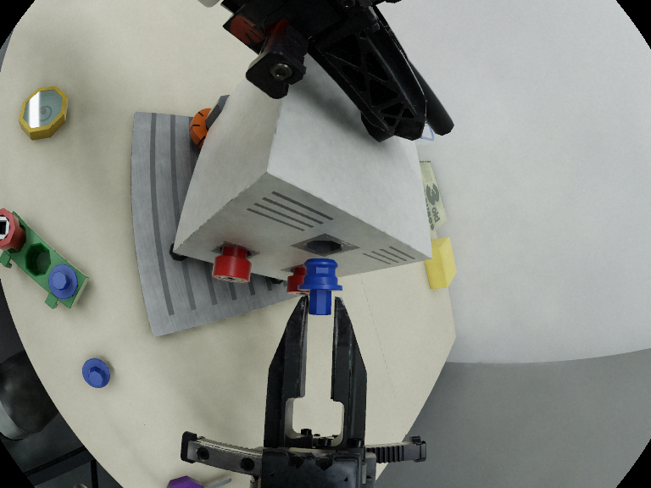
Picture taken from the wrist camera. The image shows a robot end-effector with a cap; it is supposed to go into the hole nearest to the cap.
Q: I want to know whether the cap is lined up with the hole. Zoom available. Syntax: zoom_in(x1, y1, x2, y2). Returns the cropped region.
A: zoom_in(260, 200, 400, 340)
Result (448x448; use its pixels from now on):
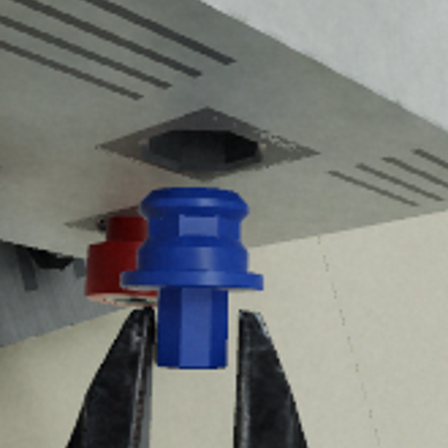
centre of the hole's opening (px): (201, 150)
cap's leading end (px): (194, 194)
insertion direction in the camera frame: [0.03, -0.94, 0.34]
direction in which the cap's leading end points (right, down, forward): [0.02, -0.98, 0.21]
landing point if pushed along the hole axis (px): (196, 145)
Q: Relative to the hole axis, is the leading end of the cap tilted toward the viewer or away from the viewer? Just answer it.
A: toward
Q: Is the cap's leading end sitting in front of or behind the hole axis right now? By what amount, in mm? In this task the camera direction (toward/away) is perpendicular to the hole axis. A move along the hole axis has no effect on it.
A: 2.0 mm in front
